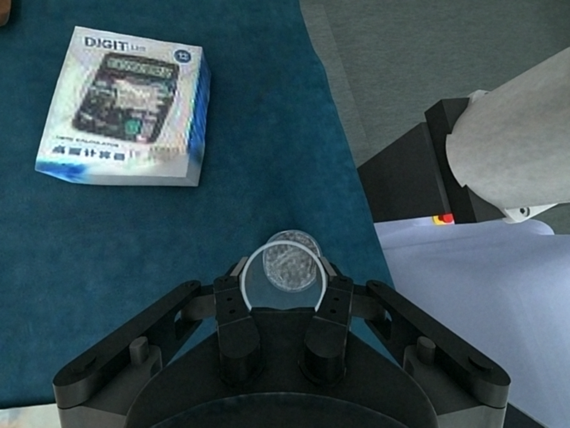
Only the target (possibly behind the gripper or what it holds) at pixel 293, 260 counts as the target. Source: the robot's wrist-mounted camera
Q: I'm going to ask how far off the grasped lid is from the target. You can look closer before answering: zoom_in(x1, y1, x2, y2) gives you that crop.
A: zoom_in(200, 170, 380, 350)
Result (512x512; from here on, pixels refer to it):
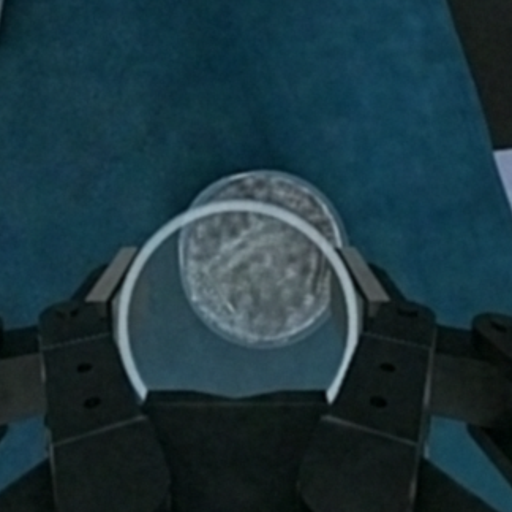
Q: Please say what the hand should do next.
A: Tilt the grasped lid's tail end 8 degrees to the right and 4 degrees toward the top of the picture, pivoting on its leading end. Move the grasped lid 13.7 mm to the right and 9.3 mm toward the top of the picture. Then push it straight on.
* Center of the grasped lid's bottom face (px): (238, 313)
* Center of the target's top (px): (266, 257)
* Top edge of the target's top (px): (266, 169)
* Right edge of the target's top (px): (350, 256)
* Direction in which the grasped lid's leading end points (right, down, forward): [0.00, 0.06, 1.00]
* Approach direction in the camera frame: [-0.13, 0.13, 0.98]
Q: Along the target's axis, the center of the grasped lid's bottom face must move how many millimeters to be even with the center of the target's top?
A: Hard to tell when looking along the axis: probably 24 to 42 mm. A look from the side would settle it.
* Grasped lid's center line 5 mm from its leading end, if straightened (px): (240, 318)
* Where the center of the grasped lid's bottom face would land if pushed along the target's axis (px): (225, 287)
